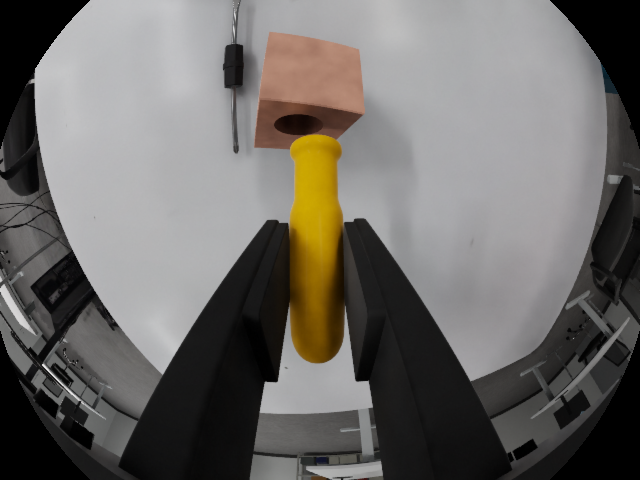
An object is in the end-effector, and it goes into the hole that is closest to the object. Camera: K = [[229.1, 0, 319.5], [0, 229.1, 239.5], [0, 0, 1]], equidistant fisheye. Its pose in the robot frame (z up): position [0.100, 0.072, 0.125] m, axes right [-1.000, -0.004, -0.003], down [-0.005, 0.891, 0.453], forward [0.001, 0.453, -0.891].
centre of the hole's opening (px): (298, 125)
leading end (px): (316, 146)
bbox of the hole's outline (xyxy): [274, 114, 323, 135]
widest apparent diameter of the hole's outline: 49 px
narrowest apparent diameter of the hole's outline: 21 px
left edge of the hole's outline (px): (274, 126)
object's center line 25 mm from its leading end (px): (316, 210)
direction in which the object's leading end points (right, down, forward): [-0.01, -0.99, 0.13]
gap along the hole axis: 12.4 mm
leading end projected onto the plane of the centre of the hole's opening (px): (316, 118)
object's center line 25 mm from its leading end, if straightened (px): (315, 213)
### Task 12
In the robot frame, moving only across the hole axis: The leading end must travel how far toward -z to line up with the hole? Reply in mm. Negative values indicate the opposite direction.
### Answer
6.0
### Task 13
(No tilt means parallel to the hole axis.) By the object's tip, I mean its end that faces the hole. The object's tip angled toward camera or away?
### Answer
away
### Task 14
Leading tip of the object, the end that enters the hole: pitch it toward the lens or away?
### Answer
Toward the lens
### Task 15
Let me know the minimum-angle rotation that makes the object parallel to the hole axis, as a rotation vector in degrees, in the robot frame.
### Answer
[-10, 0, -1]
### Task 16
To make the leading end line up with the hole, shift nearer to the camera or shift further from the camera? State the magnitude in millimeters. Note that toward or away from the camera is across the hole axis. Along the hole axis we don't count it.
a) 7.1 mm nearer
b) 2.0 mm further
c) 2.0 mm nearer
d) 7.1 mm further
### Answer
d
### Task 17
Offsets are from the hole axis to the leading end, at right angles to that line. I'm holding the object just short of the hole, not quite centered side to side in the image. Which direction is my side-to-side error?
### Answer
Rightward.
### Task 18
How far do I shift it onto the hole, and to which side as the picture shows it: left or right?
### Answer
7.0 mm to the left
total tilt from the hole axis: 10°
